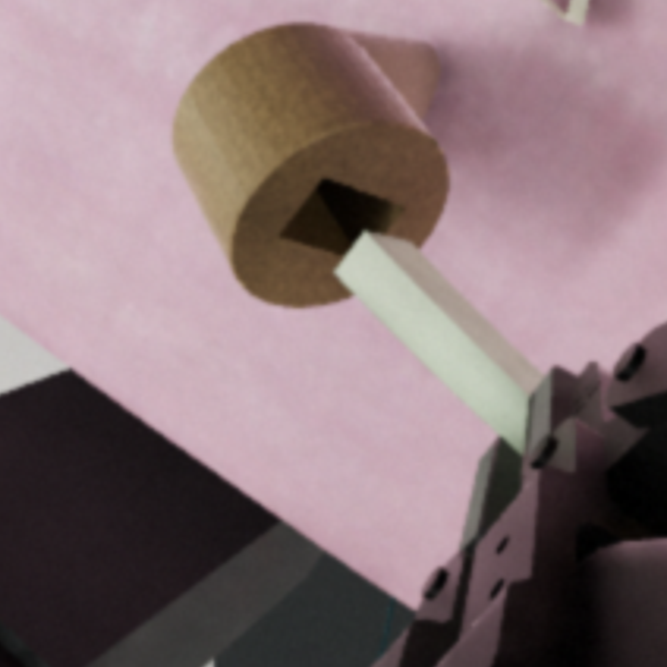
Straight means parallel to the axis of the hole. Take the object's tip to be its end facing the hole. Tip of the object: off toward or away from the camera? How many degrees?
Toward, 13°
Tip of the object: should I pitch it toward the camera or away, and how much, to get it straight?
Away, 13°
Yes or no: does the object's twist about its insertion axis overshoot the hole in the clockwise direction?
Yes
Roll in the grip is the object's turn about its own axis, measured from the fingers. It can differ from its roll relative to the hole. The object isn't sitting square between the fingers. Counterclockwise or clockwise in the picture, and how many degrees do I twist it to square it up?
Counterclockwise, 5°
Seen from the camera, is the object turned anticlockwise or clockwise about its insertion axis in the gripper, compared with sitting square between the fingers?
Clockwise
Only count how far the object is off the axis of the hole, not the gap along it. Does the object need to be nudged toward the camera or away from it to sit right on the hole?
Away from it
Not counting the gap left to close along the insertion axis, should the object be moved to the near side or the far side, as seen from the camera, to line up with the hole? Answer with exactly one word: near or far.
far
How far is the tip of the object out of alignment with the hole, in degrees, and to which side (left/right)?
13 degrees, left
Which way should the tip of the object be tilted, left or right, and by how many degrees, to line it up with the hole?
Right, 13 degrees
